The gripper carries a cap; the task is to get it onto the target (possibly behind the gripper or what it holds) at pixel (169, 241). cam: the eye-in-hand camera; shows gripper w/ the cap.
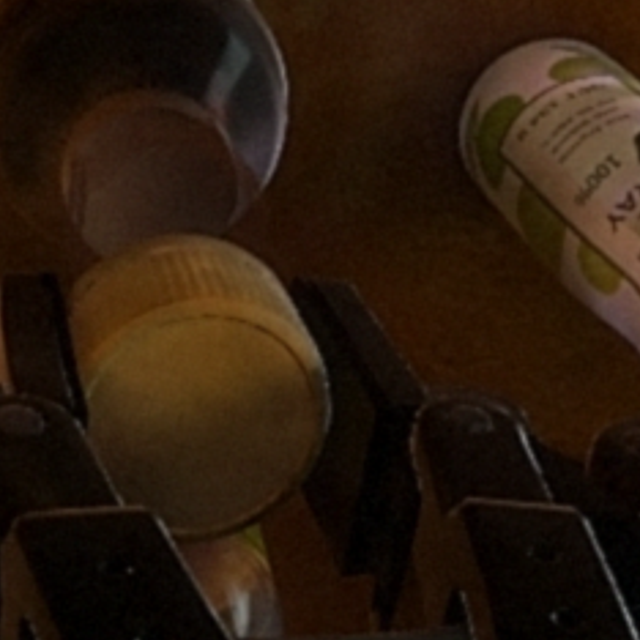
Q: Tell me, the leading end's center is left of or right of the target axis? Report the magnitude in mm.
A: Left, 3.2 mm
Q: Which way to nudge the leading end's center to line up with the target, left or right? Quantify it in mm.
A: Right, 3.2 mm
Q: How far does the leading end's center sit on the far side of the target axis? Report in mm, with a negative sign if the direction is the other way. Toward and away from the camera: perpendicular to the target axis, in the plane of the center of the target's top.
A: 10.5
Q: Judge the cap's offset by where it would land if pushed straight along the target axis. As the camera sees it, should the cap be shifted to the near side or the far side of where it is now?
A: the near side
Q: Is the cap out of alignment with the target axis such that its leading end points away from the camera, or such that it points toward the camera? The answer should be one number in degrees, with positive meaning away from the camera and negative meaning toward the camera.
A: 2
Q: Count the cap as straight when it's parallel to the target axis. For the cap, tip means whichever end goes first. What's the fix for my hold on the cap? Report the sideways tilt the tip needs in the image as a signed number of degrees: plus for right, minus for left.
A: 3°
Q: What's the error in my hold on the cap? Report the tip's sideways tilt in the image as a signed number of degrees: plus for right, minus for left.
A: -3°
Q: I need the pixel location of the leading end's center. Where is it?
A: (172, 357)
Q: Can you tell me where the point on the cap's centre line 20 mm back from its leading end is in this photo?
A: (198, 431)
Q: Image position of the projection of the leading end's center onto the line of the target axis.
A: (179, 279)
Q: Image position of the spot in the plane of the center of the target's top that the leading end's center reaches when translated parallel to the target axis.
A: (163, 315)
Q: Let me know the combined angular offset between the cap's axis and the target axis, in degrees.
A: 4 degrees
